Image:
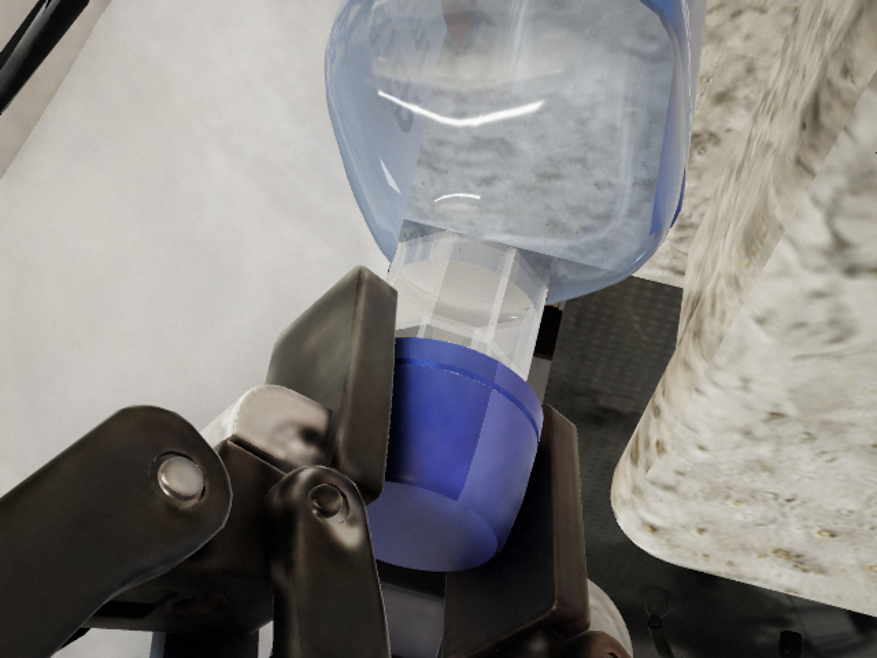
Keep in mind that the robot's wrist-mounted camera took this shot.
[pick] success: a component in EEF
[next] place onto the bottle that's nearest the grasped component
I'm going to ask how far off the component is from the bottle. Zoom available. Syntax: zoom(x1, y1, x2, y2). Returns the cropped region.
zoom(270, 270, 650, 650)
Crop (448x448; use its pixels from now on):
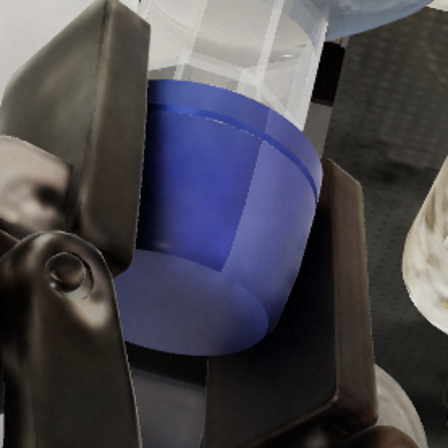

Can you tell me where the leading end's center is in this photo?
(198, 151)

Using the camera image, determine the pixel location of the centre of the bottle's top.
(202, 119)

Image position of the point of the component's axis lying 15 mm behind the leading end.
(172, 255)

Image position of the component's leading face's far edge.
(180, 212)

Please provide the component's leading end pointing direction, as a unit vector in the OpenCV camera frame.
[0.20, -0.77, 0.60]

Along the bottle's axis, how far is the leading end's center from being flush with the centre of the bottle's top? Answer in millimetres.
5 mm

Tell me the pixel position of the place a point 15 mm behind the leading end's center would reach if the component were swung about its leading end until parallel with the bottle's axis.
(167, 257)

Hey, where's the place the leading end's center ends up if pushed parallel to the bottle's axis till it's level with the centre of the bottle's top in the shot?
(207, 120)

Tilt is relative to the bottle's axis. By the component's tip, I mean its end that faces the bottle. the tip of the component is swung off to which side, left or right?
left

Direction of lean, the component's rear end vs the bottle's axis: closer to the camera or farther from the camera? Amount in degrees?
3° closer
